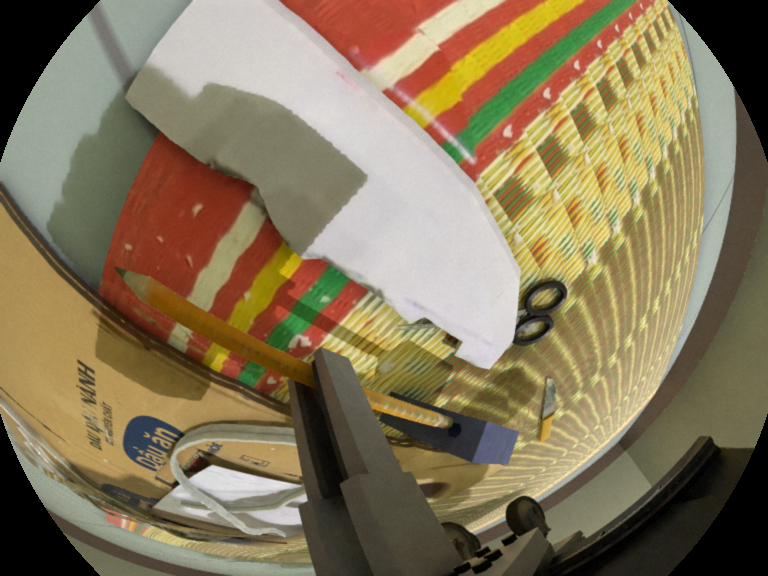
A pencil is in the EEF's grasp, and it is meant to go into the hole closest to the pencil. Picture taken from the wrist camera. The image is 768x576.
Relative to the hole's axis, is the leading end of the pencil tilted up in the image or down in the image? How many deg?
1° up
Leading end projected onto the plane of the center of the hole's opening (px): (451, 423)

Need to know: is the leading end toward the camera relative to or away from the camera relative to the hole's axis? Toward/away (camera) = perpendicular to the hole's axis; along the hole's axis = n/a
Away

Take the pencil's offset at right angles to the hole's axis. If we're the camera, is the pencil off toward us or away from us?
away from us
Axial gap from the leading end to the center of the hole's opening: 2.7 mm
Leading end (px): (448, 423)
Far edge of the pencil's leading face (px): (443, 421)
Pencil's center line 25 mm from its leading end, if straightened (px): (419, 414)
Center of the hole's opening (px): (454, 430)
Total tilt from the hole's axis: 1°
